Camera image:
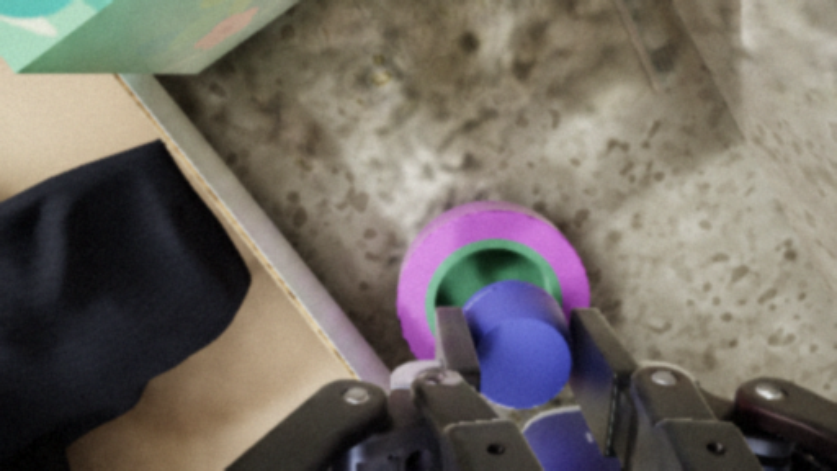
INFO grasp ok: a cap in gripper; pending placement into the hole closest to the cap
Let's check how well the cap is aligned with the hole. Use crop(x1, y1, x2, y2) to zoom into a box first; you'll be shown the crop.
crop(350, 190, 600, 440)
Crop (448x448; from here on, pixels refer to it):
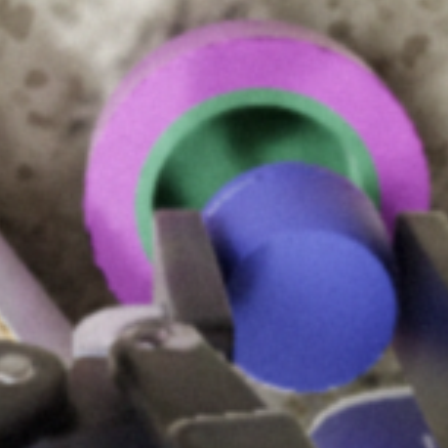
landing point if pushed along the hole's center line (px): x=277, y=225
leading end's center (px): x=287, y=253

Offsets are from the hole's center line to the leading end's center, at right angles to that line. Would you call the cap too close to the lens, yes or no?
No

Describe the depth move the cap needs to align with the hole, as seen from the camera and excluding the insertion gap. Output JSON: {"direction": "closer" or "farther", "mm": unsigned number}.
{"direction": "closer", "mm": 4.4}

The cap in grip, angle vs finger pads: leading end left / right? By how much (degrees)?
right, 2°
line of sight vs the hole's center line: 22°
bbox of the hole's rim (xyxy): [151, 104, 363, 304]
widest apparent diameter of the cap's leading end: 197 px
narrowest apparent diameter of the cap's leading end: 181 px
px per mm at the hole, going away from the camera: 5.5
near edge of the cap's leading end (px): x=256, y=165
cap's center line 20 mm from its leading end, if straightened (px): x=307, y=308
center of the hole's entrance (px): x=257, y=206
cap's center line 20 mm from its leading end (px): x=307, y=308
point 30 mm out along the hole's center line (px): x=282, y=281
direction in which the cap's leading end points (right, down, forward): [0.00, -0.25, 0.97]
